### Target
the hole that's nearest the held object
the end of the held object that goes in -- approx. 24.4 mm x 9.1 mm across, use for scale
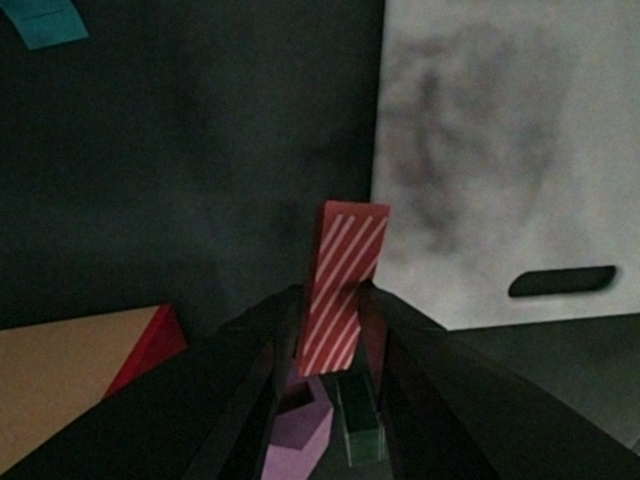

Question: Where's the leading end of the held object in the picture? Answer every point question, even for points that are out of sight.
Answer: [321, 365]
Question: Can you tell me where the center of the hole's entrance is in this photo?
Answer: [286, 399]
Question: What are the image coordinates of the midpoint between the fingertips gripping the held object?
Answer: [331, 287]
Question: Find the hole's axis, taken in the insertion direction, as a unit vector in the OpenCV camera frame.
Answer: [-0.07, 0.92, 0.38]
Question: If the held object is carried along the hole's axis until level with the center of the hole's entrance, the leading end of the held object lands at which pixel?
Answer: [317, 410]
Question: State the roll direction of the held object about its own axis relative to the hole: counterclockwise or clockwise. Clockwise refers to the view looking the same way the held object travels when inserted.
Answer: Clockwise
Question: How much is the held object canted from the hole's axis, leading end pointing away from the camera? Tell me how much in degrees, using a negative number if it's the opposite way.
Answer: 1
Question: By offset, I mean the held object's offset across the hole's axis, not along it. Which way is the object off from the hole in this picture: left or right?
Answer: right
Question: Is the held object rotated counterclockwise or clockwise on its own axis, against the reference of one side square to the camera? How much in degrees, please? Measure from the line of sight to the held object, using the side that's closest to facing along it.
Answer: 28 deg counterclockwise
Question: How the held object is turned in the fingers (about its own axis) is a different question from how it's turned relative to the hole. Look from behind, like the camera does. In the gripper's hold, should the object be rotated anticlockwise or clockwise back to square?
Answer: It should be rotated clockwise by 20 degrees.
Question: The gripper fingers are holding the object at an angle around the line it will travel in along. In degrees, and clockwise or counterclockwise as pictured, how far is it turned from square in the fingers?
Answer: 20 degrees, counterclockwise
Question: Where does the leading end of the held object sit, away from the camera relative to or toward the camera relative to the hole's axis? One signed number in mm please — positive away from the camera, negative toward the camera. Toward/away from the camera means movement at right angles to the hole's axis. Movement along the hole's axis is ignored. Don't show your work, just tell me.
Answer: -5
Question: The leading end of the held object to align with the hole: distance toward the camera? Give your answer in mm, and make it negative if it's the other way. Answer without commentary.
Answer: -5
